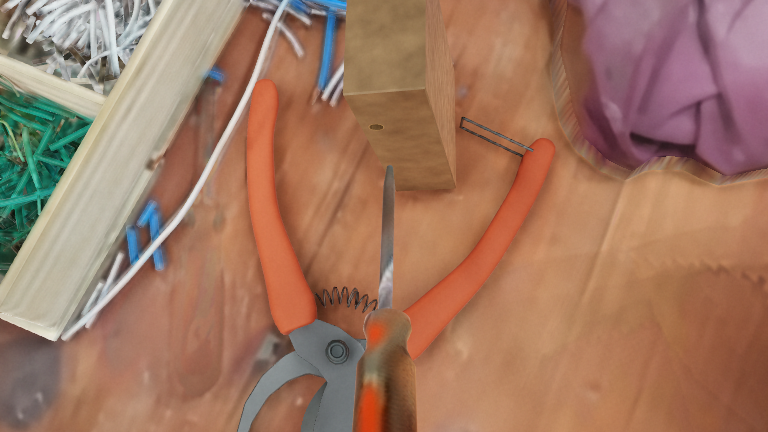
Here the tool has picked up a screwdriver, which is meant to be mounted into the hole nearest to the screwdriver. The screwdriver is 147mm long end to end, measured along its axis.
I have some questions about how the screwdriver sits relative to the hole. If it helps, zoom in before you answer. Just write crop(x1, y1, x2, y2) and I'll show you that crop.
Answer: crop(310, 80, 480, 250)
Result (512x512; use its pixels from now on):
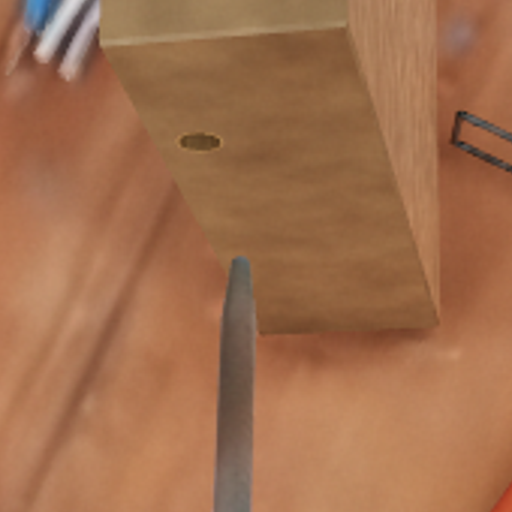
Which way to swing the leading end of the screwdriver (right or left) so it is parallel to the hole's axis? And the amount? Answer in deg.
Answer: left, 1 degree
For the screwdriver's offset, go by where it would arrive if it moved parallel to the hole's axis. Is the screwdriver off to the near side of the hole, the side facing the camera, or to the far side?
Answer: far
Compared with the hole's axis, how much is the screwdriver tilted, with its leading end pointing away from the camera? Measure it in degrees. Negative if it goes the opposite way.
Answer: 24
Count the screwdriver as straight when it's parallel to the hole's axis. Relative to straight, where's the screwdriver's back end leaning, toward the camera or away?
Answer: It's leaning toward the camera.
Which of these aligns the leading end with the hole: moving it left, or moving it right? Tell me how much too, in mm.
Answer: left, 5.4 mm
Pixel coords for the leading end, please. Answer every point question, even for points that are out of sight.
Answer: (240, 263)
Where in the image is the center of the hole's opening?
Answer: (199, 142)
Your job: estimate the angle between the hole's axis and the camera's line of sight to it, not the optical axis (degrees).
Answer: 65 degrees
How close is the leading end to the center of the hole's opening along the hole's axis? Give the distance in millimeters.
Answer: 14.8 mm
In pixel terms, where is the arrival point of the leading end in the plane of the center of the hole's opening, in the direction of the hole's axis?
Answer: (242, 153)
